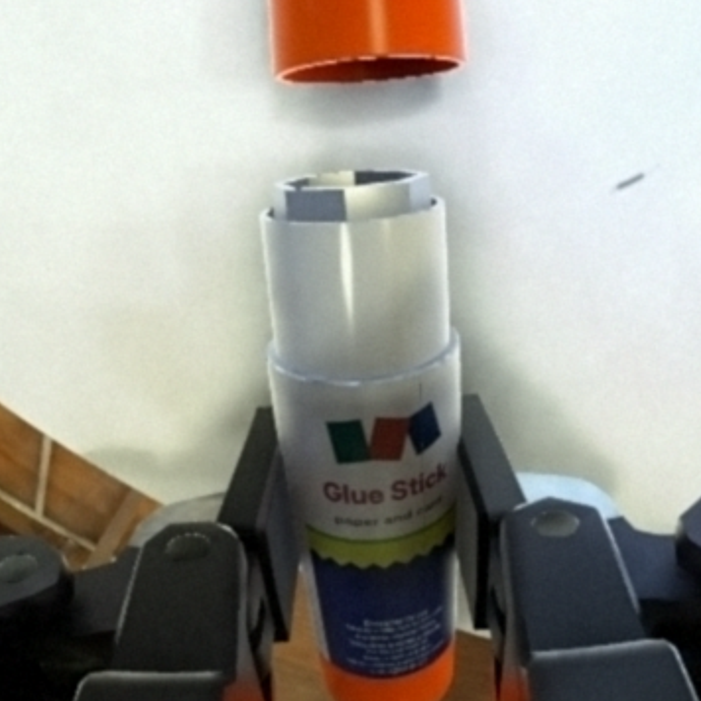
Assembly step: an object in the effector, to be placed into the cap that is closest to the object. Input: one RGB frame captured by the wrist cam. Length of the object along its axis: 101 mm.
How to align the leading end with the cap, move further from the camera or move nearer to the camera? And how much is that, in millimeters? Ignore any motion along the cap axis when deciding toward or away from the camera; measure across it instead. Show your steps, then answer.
Leading end at (349, 178), cap at (370, 71)
Gap along the axis ≈ 14.9 mm
Pushed straight in, it lands at (341, 67)
Its miss has a component of 6.5 px nearer to the camera
Scale that way ≈ 0.96 px/mm
Offset = 6.5 / 0.96 = 6.8 mm
Answer: Further, 6.8 mm

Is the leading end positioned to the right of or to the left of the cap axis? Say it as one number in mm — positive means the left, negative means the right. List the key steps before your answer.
Leading end at (349, 178), cap at (370, 71)
Gap along the axis ≈ 14.9 mm
Pushed straight in, it lands at (341, 67)
Its miss has a component of 28.9 px to the left
Scale that way ≈ 7.3 px/mm
Offset = 28.9 / 7.3 = 4.0 mm
Answer: +4.0

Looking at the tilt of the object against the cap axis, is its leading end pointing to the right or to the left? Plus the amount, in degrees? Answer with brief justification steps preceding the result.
Leading end at (349, 178)
50 mm back along its center line: (373, 493)
If it were straight, that would be at (375, 502)
The difference has a component of 1.0 px to the left
At about 6.29 px/mm, that's 1.0 / 6.29 = 0.2 mm
Its tail end leans asin(0.2 / 50) = 0° that way
Answer: 0 deg

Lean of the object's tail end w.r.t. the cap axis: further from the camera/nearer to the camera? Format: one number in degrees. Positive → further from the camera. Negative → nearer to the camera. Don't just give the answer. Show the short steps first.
Leading end at (349, 178)
50 mm back along its center line: (373, 493)
If it were straight, that would be at (375, 502)
The difference has a component of 9.1 px further from the camera
At about 3.5 px/mm, that's 9.1 / 3.5 = 2.6 mm
Its tail end leans asin(2.6 / 50) = 3° that way, so its leading end points nearer to the camera
Answer: +3

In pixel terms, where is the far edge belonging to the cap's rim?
(369, 81)

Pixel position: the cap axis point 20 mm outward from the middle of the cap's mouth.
(380, 209)

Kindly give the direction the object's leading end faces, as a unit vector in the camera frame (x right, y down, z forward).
[-0.07, -0.97, -0.23]

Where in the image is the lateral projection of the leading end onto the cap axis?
(378, 173)
